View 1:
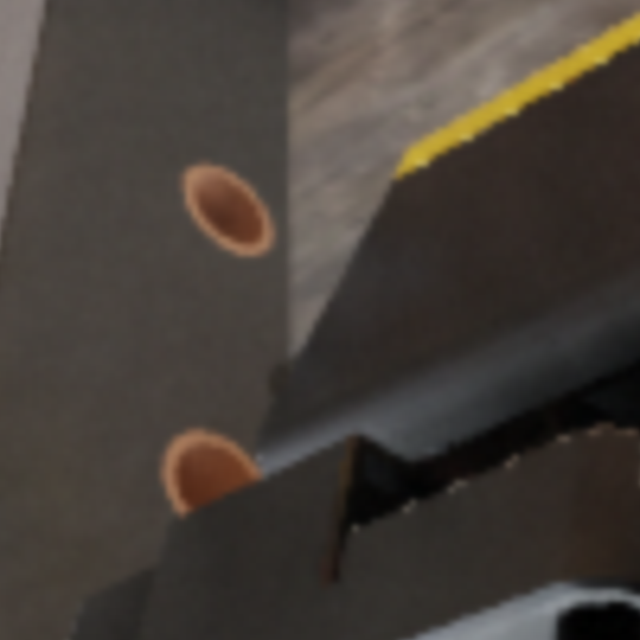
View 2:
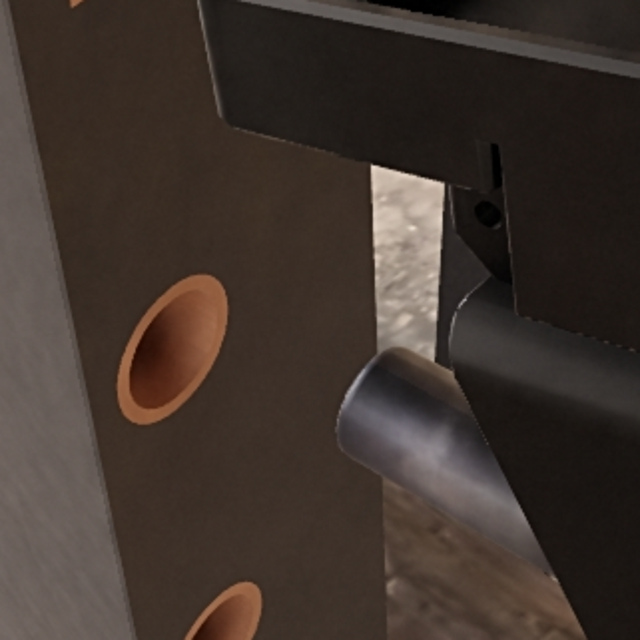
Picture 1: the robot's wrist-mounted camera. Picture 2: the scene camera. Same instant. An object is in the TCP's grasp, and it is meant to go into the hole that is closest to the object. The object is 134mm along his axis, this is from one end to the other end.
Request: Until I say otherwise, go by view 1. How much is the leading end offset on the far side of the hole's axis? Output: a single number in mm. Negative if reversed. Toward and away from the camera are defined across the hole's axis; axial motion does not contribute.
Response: -5
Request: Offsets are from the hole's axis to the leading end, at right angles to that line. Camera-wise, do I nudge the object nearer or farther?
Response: farther
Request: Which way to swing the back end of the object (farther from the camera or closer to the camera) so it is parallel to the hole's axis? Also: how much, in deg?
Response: 1 deg closer
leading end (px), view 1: (304, 402)
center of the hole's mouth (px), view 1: (219, 488)
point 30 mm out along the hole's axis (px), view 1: (363, 388)
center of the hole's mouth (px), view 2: (174, 350)
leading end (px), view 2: (369, 398)
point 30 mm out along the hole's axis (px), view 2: (378, 463)
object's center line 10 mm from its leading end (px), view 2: (444, 438)
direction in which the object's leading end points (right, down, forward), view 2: [-0.75, -0.42, 0.52]
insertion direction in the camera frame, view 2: [-0.74, -0.40, 0.54]
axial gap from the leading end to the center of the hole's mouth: 24 mm
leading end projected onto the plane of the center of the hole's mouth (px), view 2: (204, 309)
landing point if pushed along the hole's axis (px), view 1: (185, 486)
